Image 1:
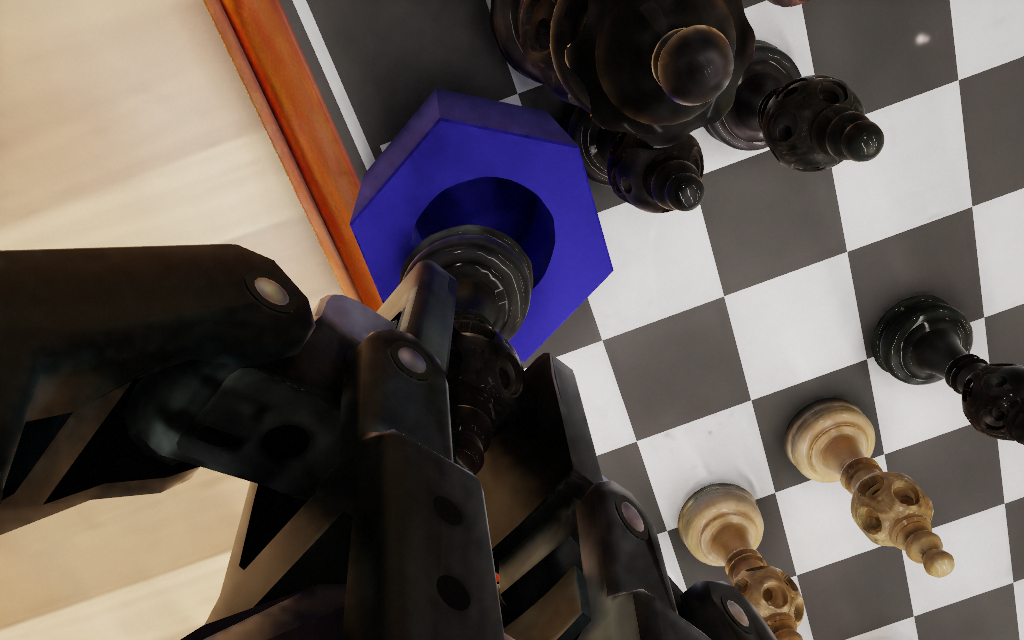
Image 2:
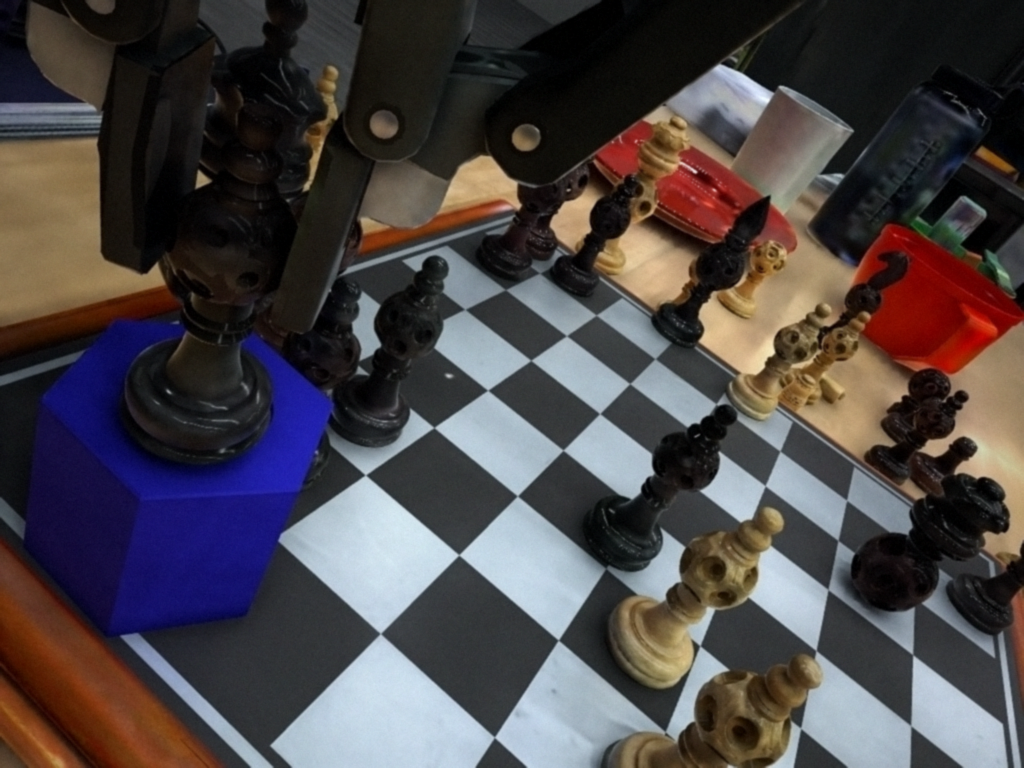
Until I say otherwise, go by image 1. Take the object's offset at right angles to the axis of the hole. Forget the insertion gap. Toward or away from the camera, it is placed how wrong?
Too far away from the camera

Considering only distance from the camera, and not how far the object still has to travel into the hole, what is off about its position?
It is too far from the camera

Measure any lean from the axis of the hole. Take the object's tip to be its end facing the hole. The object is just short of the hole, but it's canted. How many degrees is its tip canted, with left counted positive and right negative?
-4°

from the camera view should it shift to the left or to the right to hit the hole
to the right

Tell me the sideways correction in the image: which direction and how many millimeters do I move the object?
Right, 5.4 mm
